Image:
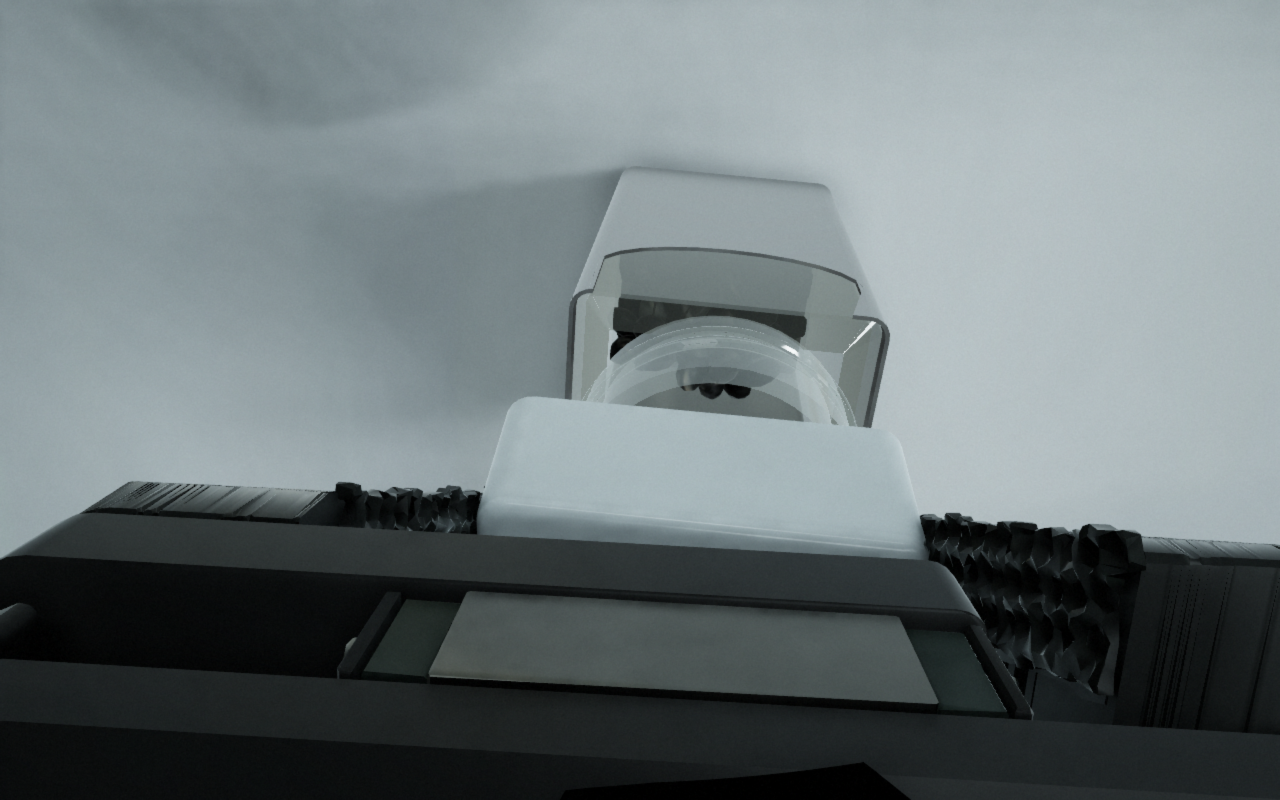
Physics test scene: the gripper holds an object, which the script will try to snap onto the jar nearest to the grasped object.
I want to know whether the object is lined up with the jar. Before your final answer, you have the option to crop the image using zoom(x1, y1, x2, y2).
zoom(400, 190, 1010, 800)
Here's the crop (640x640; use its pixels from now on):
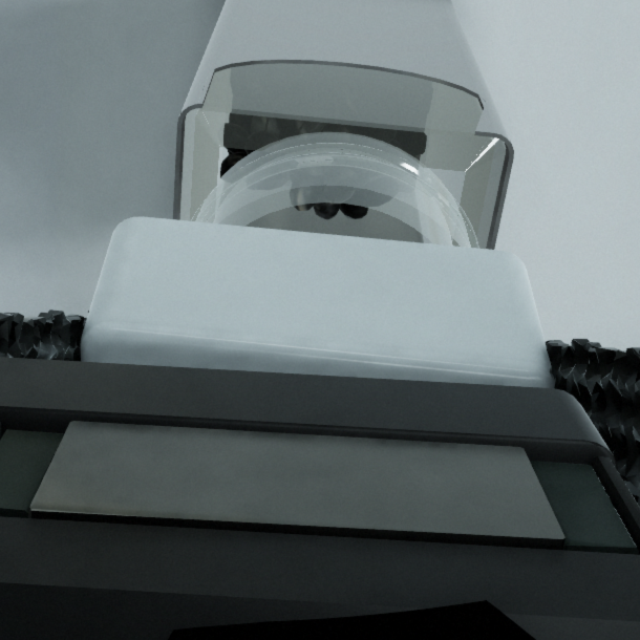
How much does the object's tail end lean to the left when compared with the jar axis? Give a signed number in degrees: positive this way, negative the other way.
-1
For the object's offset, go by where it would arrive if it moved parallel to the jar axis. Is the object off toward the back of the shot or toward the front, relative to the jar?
Toward the back
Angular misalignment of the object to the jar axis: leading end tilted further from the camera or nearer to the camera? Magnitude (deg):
9° nearer
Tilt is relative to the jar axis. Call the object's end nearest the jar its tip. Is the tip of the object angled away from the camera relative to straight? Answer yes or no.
no
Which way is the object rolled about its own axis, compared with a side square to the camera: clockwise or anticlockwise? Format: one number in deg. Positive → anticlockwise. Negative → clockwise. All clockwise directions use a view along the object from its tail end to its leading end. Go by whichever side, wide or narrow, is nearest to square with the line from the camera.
-4
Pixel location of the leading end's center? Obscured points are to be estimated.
(301, 384)
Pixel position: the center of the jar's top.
(327, 327)
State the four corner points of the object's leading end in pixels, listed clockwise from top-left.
(111, 212), (533, 252), (453, 522), (115, 489)
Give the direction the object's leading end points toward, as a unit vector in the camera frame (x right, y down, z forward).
[0.06, -0.58, 0.81]
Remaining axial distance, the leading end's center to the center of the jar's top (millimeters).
12.1 mm
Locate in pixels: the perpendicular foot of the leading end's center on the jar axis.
(327, 368)
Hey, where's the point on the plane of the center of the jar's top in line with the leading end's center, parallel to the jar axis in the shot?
(303, 341)
